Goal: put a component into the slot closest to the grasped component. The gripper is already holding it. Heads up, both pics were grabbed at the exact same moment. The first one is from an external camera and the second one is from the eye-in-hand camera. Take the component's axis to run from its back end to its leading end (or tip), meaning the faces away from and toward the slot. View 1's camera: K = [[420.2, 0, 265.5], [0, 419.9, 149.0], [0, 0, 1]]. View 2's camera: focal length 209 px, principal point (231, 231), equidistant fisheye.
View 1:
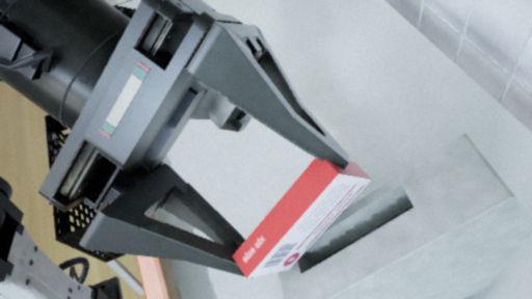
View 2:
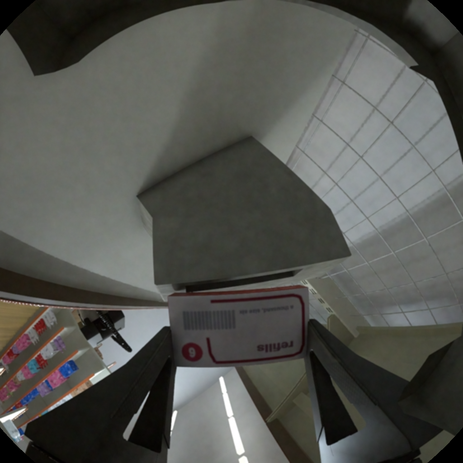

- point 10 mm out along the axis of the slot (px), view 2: (251, 299)
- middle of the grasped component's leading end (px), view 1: (320, 217)
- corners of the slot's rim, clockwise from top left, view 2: (185, 285), (303, 268), (293, 276), (185, 292)
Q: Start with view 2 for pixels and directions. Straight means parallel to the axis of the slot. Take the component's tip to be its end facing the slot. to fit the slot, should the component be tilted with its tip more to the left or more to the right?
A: left
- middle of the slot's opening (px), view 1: (349, 230)
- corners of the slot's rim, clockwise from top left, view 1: (294, 250), (401, 184), (413, 207), (301, 274)
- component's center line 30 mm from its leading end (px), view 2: (241, 349)
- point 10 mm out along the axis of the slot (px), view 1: (338, 224)
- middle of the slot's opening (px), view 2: (247, 281)
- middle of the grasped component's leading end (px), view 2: (238, 291)
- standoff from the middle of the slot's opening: 7.4 mm
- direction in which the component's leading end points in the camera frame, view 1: [0.57, 0.12, 0.81]
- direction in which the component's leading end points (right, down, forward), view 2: [-0.06, -0.99, 0.16]
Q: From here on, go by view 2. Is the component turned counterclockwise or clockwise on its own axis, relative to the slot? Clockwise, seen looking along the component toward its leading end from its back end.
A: counterclockwise
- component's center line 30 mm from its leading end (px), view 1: (289, 217)
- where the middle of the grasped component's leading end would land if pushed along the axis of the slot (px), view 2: (235, 277)
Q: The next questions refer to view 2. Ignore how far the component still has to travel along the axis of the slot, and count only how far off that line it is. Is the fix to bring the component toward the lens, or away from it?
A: Away from the lens, 12.8 mm.
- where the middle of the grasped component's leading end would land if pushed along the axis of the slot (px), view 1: (328, 222)
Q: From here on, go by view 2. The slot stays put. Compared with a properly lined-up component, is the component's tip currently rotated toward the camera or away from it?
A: The tip is rotated 19° toward the camera.
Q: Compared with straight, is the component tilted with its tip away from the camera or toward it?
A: It's tilted with its tip toward the camera.
